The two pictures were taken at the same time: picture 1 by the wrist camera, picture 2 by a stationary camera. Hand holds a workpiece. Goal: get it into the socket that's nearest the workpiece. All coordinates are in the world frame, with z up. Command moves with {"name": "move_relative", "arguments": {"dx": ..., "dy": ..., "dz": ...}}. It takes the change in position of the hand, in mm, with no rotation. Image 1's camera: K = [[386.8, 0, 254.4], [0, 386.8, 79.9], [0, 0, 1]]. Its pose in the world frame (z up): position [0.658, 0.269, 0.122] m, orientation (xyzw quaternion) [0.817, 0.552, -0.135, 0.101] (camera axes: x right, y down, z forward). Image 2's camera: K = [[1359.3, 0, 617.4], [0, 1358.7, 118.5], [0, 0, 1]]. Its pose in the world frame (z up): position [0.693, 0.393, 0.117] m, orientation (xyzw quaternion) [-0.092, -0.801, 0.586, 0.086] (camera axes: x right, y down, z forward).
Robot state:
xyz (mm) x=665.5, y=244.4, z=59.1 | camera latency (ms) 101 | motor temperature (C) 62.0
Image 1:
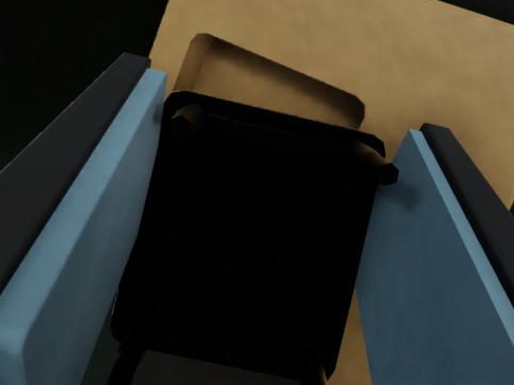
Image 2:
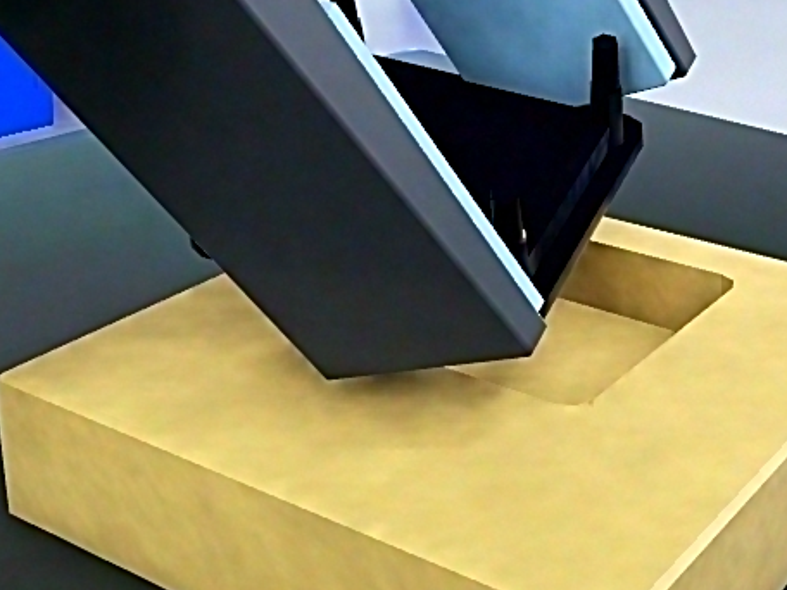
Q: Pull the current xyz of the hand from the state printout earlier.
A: x=665.5, y=244.4, z=59.1
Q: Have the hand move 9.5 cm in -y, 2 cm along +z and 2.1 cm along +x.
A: {"name": "move_relative", "arguments": {"dx": 21.0, "dy": -95.0, "dz": 20.0}}
